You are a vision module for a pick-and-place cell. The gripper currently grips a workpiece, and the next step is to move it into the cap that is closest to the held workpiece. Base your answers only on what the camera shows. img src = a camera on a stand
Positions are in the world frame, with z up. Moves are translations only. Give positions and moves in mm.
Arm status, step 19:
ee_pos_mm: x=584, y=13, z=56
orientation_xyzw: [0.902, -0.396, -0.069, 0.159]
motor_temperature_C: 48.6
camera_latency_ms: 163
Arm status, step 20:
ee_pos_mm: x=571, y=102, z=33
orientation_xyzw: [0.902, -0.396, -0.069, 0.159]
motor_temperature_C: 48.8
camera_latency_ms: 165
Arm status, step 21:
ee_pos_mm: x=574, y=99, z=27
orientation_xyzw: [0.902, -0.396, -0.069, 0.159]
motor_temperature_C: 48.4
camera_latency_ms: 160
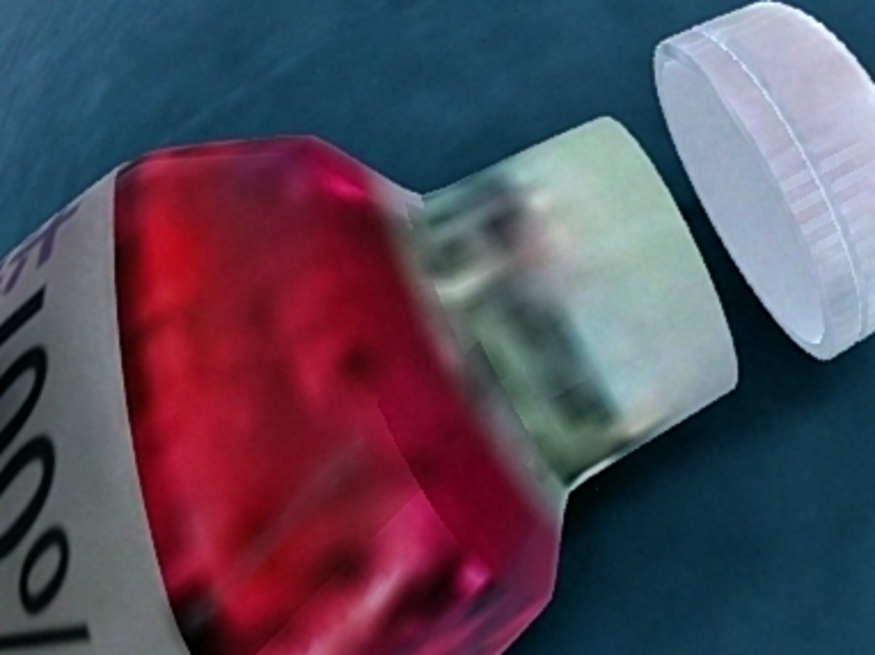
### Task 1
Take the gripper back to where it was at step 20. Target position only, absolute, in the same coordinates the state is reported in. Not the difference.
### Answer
x=571, y=102, z=33
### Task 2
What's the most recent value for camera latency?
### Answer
160 ms
